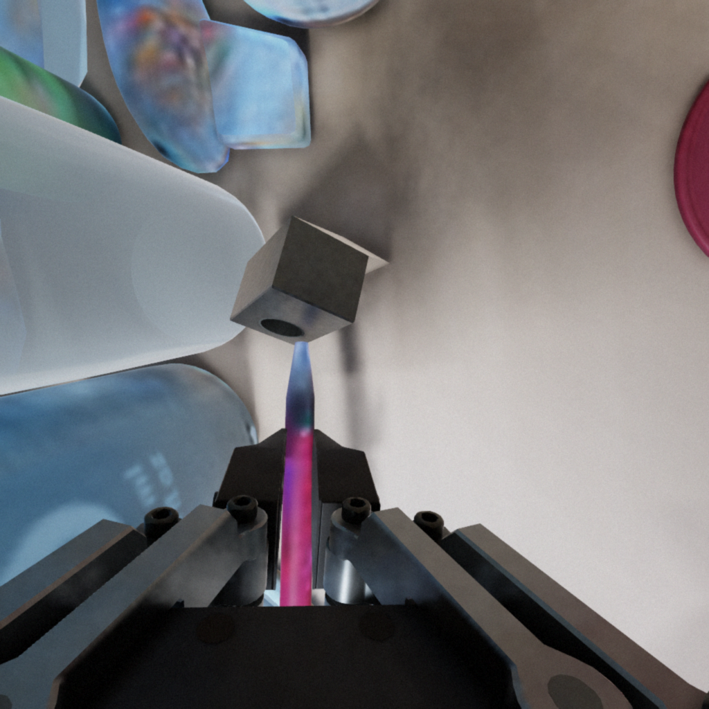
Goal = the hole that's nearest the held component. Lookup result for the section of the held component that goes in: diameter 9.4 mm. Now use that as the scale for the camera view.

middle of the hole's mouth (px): (281, 328)
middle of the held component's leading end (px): (301, 342)
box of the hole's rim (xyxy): [260, 318, 302, 336]
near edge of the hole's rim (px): (282, 320)
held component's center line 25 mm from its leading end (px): (299, 417)
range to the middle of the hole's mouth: 15.5 cm
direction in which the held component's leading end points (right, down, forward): [0.01, -0.99, 0.12]
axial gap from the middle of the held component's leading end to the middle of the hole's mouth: 3.9 mm
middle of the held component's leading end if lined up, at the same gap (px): (278, 338)
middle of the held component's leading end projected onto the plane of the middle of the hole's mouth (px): (304, 332)
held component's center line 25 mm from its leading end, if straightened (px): (283, 414)
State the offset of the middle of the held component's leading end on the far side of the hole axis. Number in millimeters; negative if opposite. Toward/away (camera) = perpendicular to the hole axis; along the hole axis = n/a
-2.1
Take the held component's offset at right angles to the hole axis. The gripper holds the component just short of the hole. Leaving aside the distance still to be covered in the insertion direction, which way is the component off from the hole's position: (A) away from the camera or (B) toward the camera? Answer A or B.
B
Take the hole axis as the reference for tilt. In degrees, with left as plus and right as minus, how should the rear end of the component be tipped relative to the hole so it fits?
+13°
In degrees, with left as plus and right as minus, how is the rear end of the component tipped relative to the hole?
-13°
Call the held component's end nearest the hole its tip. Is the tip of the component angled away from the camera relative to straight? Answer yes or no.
no
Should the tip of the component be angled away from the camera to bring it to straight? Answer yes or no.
yes
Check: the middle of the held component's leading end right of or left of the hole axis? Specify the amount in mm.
7.8 mm right
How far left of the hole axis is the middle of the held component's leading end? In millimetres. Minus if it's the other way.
-7.8
